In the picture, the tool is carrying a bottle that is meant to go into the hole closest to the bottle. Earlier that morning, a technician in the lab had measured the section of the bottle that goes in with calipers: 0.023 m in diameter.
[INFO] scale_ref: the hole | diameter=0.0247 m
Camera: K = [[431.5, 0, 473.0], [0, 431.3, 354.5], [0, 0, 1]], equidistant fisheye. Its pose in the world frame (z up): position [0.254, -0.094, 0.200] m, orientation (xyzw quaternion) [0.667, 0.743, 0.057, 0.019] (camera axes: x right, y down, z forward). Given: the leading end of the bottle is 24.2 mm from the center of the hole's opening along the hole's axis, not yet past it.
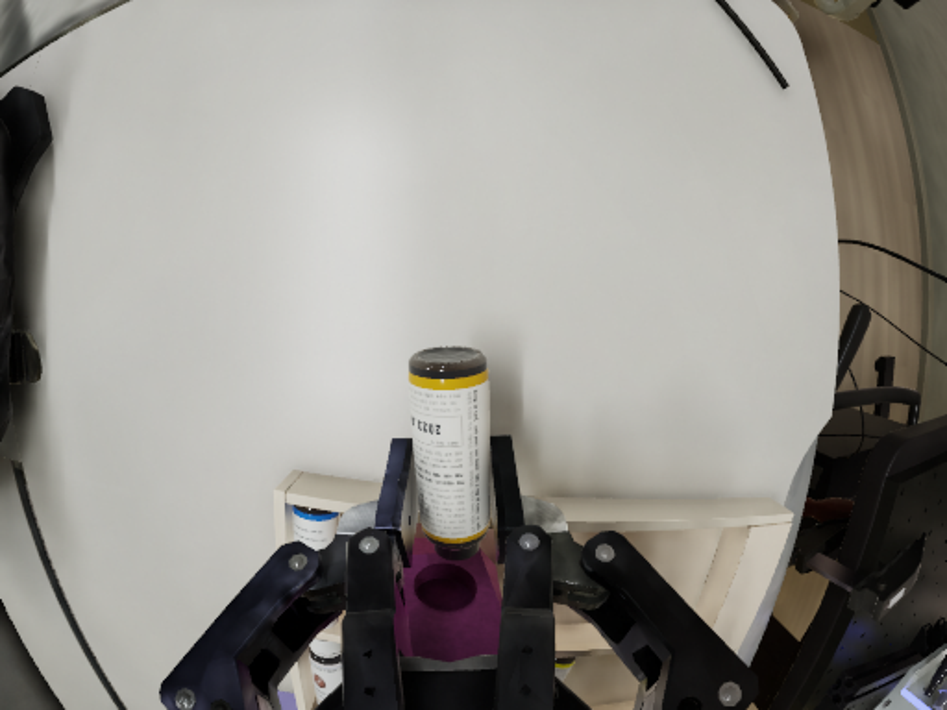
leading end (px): (456,546)
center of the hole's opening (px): (445,586)
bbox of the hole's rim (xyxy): [413, 563, 476, 611]
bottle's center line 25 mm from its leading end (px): (453,487)
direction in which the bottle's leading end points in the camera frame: [0.02, 0.97, 0.25]
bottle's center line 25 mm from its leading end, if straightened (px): (464,493)
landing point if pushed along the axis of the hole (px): (450,586)
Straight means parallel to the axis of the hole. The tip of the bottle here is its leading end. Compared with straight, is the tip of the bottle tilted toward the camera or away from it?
The tip is tilted 6° toward the camera.
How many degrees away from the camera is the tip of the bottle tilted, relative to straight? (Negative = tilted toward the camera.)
-6°
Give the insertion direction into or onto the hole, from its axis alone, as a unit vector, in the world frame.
[0.96, 0.00, -0.27]
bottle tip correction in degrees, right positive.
-8
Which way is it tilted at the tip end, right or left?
right
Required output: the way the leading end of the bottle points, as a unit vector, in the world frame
[0.98, 0.14, -0.15]
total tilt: 11°
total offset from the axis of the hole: 2.2 mm
